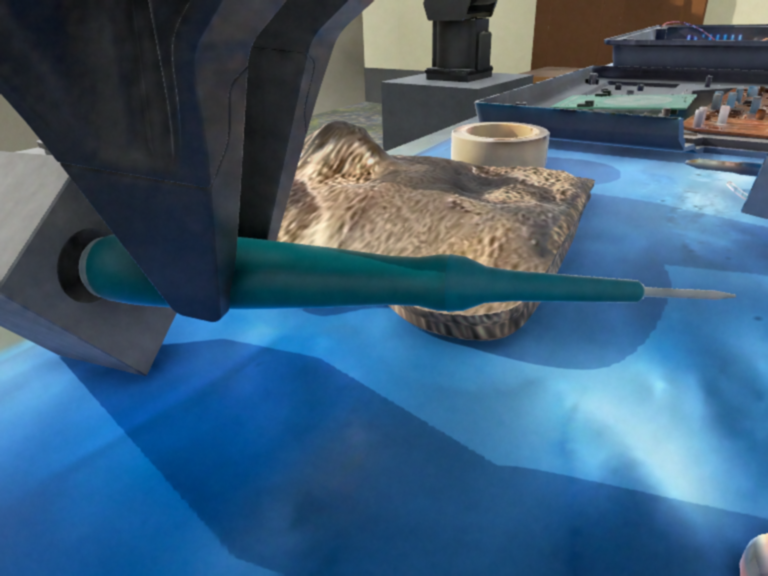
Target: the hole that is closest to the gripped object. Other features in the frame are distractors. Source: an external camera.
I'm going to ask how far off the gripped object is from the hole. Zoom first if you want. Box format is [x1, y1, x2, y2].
[0, 100, 350, 450]
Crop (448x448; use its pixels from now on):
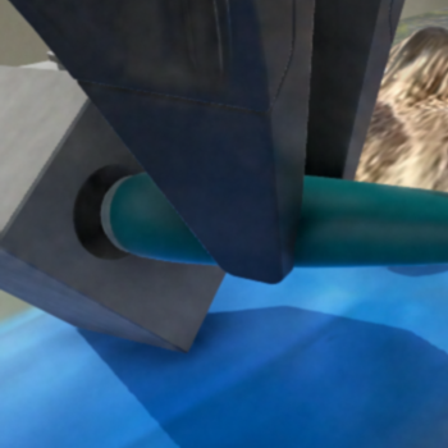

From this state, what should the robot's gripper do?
Swing the gripped object's rear end 6 degrees down in the image and 4 degrees towards the camera, pivoting on its leading end. Then guide it straight in.

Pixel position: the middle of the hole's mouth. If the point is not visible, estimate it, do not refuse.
(116, 212)

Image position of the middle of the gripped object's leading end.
(123, 213)

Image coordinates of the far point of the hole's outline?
(154, 218)

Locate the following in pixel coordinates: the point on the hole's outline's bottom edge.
(107, 260)

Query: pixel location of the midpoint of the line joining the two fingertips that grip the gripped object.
(284, 246)

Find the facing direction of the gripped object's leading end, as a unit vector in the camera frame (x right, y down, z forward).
[-0.97, -0.05, 0.25]

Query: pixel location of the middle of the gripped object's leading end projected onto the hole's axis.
(124, 213)

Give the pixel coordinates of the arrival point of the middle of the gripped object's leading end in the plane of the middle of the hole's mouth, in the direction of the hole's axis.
(115, 212)
